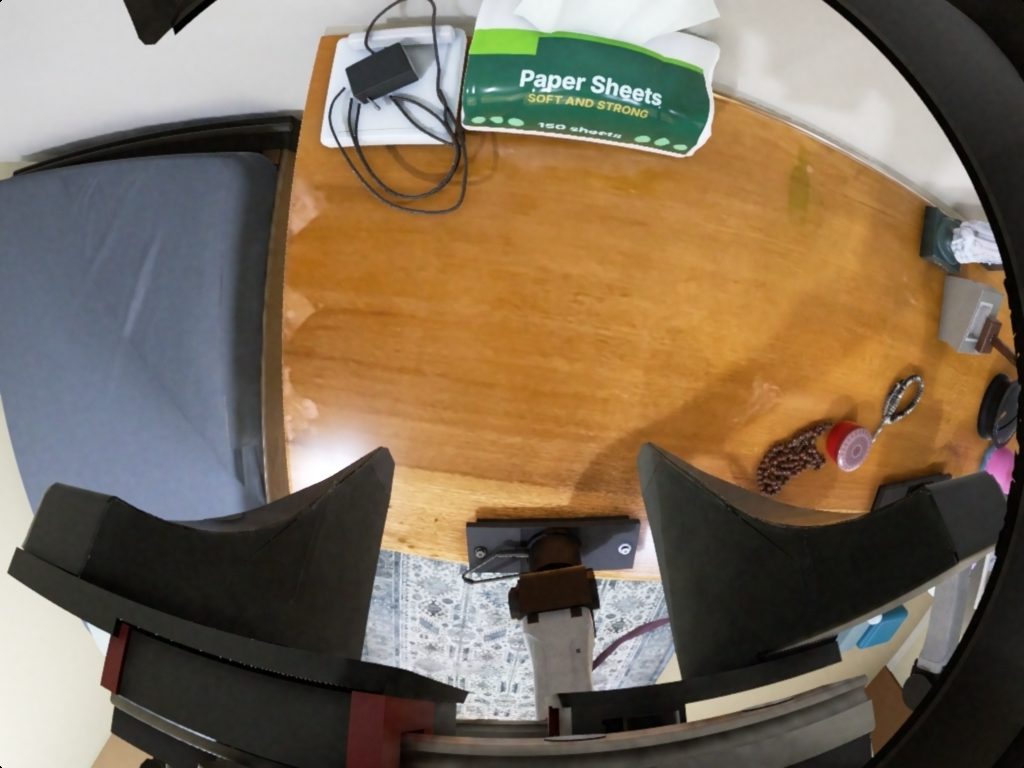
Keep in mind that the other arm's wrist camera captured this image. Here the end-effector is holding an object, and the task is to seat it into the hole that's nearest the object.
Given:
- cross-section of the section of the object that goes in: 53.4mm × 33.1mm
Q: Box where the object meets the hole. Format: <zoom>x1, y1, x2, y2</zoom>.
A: <zoom>924, 280, 1024, 380</zoom>
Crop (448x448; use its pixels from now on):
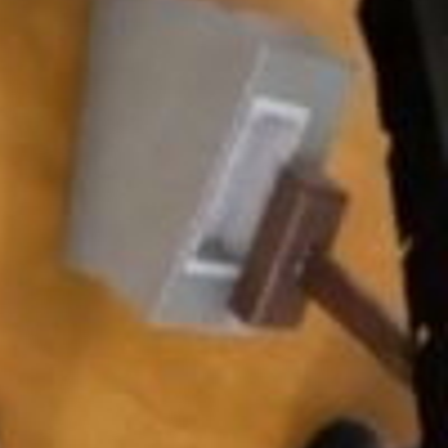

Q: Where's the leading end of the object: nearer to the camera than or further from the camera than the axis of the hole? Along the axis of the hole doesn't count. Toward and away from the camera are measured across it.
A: Further

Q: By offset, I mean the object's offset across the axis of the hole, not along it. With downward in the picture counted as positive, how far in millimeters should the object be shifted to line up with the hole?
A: -6.9 mm

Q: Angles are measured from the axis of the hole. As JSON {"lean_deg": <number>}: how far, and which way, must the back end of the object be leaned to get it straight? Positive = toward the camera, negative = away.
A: {"lean_deg": -4}

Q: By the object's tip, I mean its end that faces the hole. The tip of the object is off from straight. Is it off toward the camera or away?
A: away

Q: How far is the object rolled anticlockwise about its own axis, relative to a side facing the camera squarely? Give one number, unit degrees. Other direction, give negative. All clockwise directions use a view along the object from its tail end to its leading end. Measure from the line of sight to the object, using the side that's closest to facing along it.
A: 17

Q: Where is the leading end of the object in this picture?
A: (276, 241)

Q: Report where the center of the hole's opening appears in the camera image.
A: (248, 190)

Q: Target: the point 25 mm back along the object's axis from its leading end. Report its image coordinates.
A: (321, 281)

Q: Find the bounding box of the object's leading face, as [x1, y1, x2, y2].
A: [223, 164, 327, 313]

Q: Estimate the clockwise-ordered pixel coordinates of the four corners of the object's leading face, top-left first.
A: (279, 164), (327, 174), (272, 313), (223, 308)

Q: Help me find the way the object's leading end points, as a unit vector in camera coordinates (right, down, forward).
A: [0.11, -0.58, 0.81]

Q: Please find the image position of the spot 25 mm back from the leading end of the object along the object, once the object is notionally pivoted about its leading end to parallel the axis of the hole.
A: (323, 283)

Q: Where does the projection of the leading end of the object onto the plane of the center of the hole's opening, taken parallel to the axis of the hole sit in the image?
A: (270, 235)
